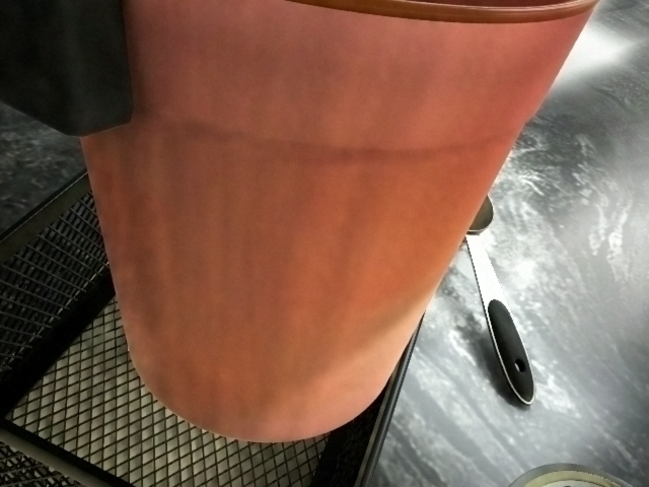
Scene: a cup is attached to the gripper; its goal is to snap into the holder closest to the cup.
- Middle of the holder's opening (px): x=227, y=274
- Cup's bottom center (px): x=264, y=333
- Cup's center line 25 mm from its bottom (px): x=277, y=245
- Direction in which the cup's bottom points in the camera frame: [-0.16, 0.78, 0.61]
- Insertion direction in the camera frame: [-0.26, 0.68, 0.68]
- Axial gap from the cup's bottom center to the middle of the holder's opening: 5 mm
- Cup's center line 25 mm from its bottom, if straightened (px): x=290, y=257
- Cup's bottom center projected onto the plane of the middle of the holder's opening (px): x=260, y=346
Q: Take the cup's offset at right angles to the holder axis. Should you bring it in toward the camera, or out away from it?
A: Out away from it
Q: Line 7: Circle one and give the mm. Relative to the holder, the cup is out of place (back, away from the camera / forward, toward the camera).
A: Forward, toward the camera, 18 mm
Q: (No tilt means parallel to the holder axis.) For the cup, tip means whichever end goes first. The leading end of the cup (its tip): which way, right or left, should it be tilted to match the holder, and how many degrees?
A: Left, 7°
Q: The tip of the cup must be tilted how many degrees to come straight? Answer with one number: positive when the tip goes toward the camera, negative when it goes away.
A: -6°
